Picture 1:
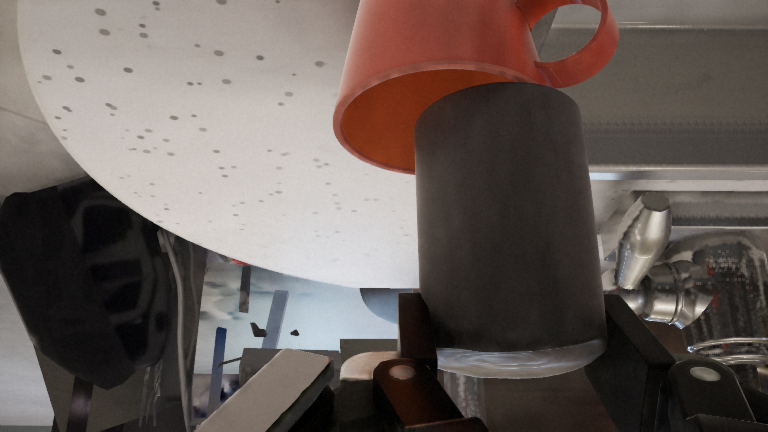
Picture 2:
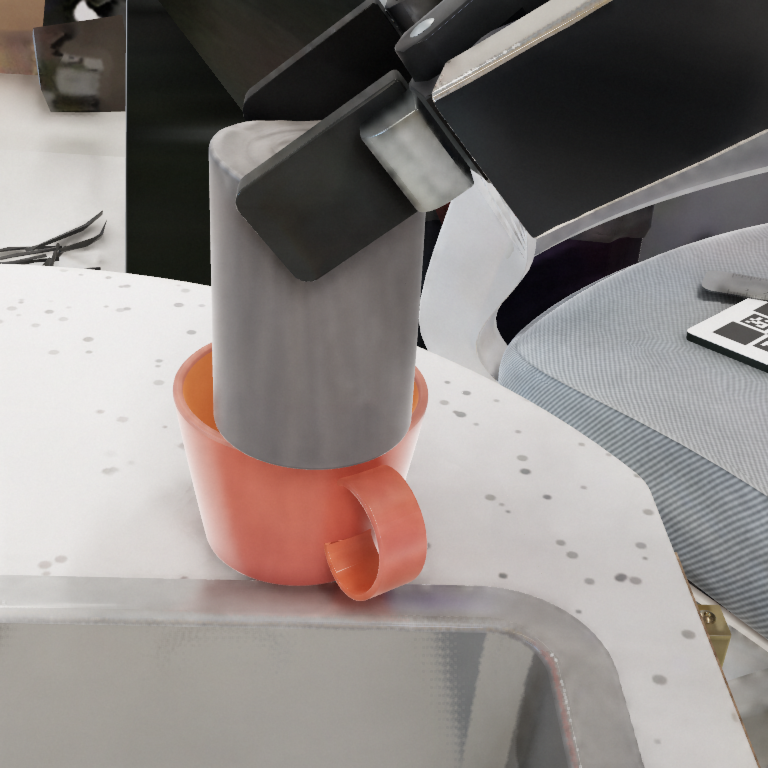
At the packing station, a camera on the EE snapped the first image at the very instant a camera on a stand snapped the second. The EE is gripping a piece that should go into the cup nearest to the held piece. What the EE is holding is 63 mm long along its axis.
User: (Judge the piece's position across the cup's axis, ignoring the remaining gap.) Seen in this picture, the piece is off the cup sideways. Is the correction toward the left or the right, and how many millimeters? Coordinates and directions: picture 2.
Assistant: Toward the left, 2.7 mm

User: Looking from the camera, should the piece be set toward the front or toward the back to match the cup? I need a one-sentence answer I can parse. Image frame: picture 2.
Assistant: It should be set toward the back.
